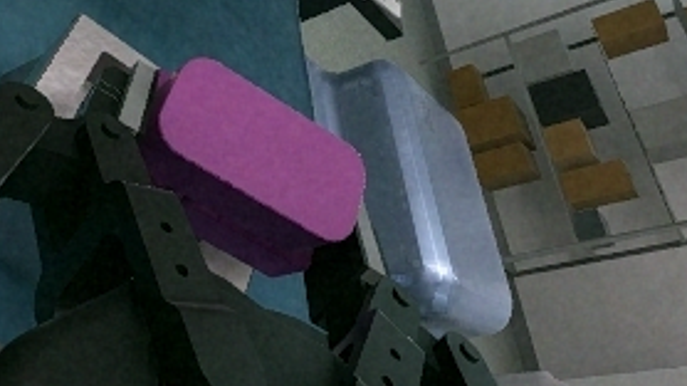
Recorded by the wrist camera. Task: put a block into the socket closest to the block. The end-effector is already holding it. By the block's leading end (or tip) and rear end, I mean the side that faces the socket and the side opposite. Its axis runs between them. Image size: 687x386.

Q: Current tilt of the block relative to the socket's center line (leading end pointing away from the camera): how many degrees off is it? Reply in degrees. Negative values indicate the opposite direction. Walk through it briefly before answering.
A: If it were straight, the block would be seen about 36° from end-on
It's seen about 28° from end-on
Its rear end leans 36 - 28 = 8° nearer to the camera, so its leading end points further from the camera
=> 8
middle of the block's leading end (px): (204, 182)
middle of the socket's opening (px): (165, 145)
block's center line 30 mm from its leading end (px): (252, 156)
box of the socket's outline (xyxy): [54, 49, 257, 242]
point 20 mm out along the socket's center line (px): (198, 124)
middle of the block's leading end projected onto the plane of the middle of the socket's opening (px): (187, 191)
